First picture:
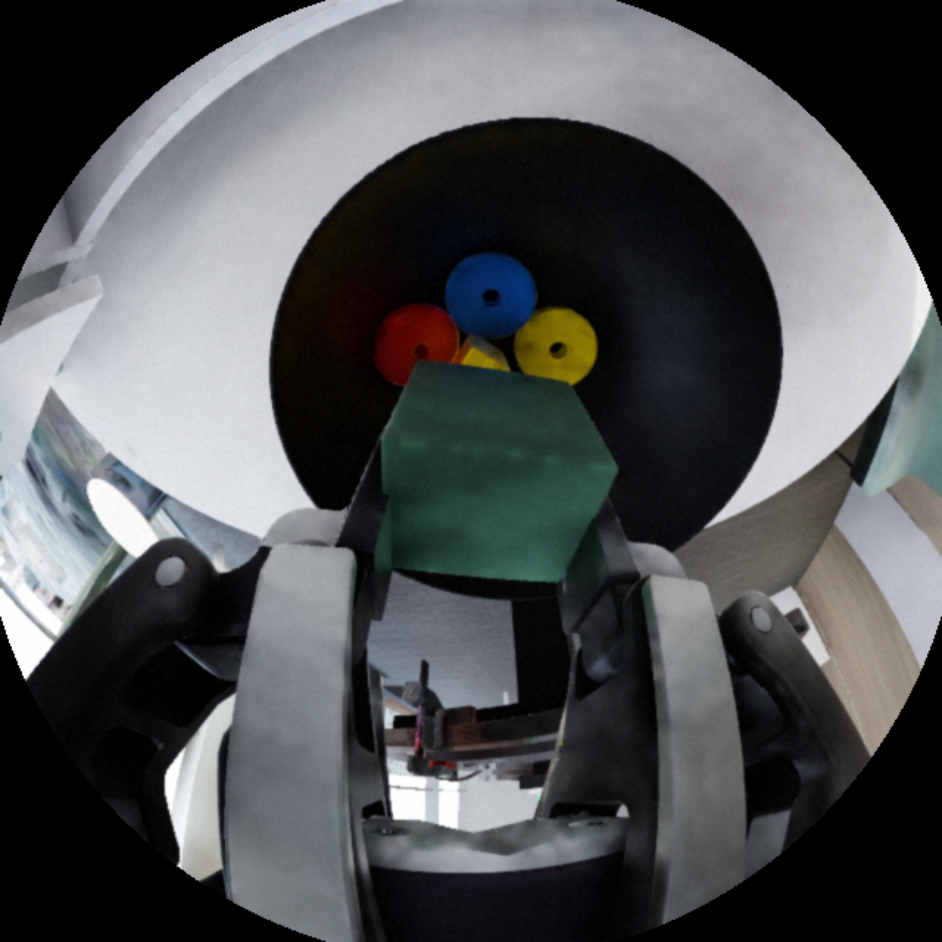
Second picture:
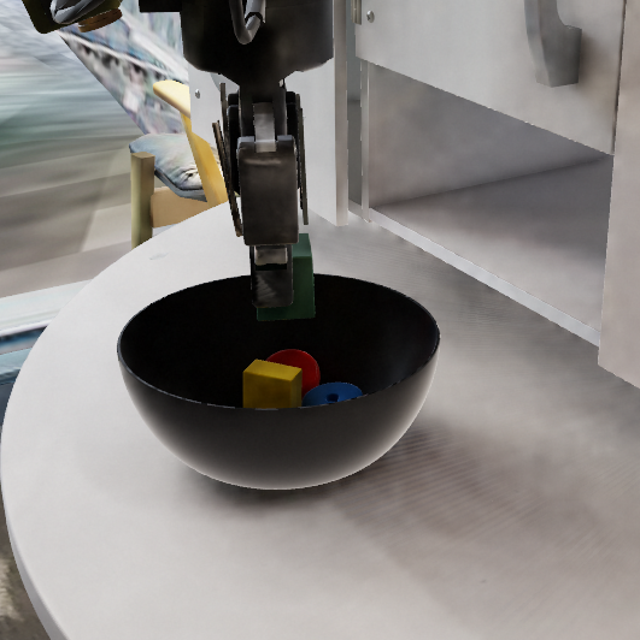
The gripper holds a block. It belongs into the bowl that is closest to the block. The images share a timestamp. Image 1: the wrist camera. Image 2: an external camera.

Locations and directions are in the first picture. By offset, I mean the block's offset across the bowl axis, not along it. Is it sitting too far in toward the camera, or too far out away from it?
Too far in toward the camera

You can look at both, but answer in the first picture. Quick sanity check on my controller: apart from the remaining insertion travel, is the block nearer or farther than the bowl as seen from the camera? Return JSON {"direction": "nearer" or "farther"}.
{"direction": "nearer"}

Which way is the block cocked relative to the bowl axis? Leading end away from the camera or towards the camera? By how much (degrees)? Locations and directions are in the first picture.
Towards, 1°
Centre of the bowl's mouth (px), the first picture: (558, 436)
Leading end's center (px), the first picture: (485, 424)
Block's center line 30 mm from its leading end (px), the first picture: (488, 504)
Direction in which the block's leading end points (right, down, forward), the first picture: [0.02, -0.60, 0.80]
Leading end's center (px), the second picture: (285, 306)
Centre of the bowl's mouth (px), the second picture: (280, 333)
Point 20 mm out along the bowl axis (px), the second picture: (279, 299)
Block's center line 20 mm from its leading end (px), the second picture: (283, 272)
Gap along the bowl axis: 5.8 mm
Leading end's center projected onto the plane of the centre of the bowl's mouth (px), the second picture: (285, 316)
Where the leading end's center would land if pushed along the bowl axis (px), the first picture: (484, 414)
